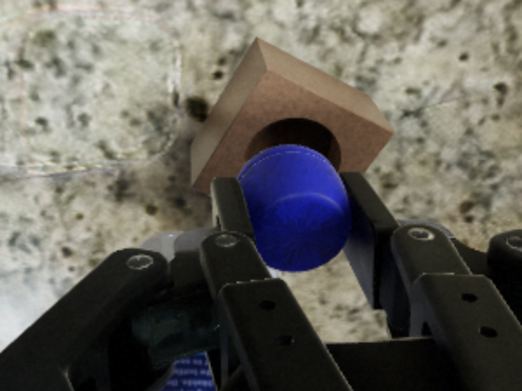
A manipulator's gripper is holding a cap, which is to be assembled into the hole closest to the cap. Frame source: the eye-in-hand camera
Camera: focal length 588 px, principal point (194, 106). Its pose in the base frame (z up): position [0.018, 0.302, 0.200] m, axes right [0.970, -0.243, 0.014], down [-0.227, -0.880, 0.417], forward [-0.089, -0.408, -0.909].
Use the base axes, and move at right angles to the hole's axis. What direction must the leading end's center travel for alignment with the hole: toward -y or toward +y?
-y
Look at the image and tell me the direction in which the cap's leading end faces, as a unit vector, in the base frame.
[0.00, 0.02, -1.00]
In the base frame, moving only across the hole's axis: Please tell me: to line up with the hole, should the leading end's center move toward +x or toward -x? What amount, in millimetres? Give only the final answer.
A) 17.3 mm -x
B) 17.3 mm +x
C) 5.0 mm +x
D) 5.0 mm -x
C
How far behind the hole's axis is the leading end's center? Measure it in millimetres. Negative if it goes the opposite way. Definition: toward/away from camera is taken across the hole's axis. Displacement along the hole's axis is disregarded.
-5.9
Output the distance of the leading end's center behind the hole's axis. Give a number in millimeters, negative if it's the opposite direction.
-5.9
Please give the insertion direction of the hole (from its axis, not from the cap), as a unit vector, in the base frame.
[0.00, 0.00, -1.00]
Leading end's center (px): (284, 186)
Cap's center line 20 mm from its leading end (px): (296, 228)
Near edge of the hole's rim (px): (279, 119)
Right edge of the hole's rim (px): (340, 147)
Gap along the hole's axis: 21.6 mm
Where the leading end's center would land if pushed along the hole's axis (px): (274, 150)
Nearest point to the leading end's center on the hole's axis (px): (304, 197)
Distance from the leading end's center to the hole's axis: 7.4 mm
